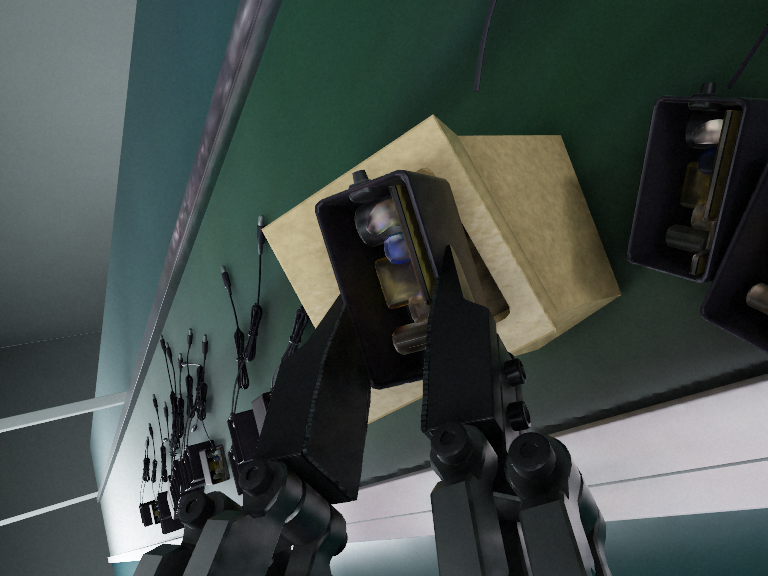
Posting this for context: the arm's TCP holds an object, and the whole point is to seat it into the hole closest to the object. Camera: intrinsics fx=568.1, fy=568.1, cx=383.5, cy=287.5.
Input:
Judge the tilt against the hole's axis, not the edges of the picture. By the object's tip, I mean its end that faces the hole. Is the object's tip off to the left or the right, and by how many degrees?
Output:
The right, 4°

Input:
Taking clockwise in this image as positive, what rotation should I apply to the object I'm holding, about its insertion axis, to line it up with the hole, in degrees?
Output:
-12°

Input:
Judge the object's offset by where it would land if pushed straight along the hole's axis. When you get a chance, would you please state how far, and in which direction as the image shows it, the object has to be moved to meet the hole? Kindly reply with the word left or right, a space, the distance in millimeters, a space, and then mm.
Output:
left 1.0 mm

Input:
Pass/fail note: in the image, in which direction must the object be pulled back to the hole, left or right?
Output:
Left

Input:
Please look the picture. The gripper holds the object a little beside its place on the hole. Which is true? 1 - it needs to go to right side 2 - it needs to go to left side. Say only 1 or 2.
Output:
2

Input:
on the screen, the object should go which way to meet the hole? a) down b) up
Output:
b
